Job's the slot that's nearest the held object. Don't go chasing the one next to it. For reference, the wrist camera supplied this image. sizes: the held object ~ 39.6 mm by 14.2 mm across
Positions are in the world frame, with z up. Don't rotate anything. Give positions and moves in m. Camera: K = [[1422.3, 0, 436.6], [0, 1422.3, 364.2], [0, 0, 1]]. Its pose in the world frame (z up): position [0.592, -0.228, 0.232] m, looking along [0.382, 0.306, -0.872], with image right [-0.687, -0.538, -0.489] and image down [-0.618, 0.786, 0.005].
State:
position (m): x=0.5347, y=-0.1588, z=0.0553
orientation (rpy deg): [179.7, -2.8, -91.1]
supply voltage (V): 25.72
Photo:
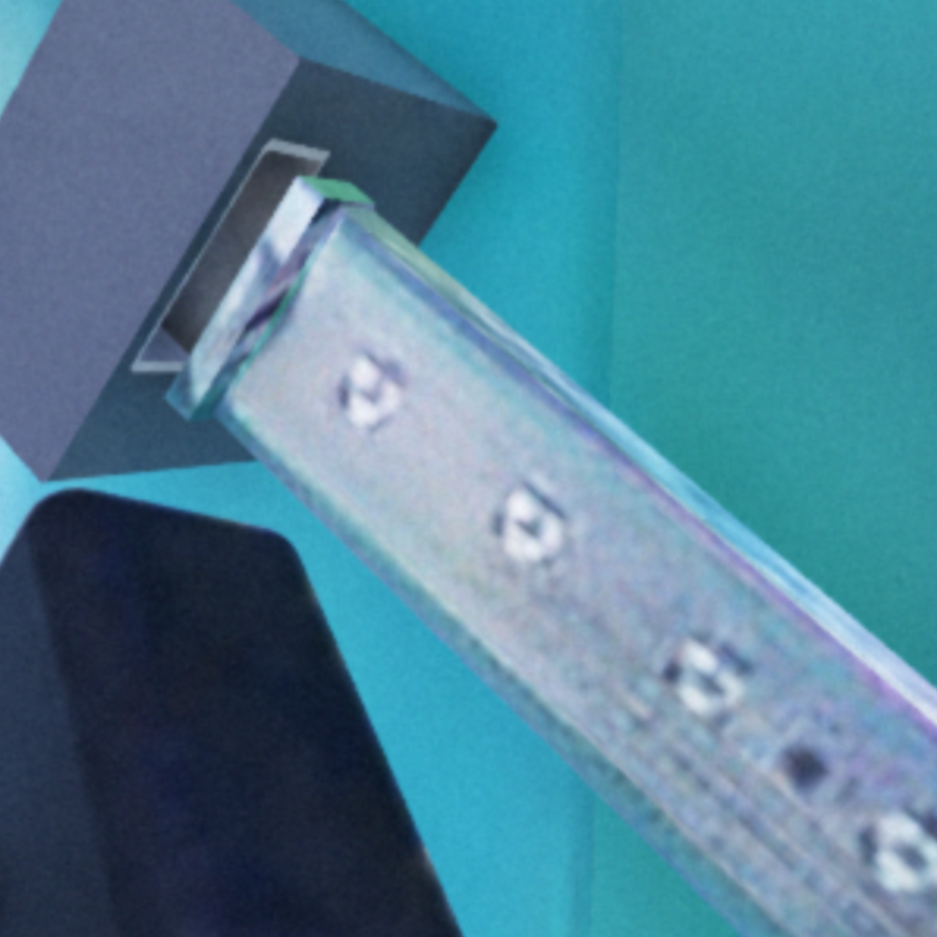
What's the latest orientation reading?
[179.7, -2.8, -91.1]
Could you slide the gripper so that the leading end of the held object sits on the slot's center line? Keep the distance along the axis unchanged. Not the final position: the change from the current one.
x=0.0000, y=0.0039, z=-0.0109
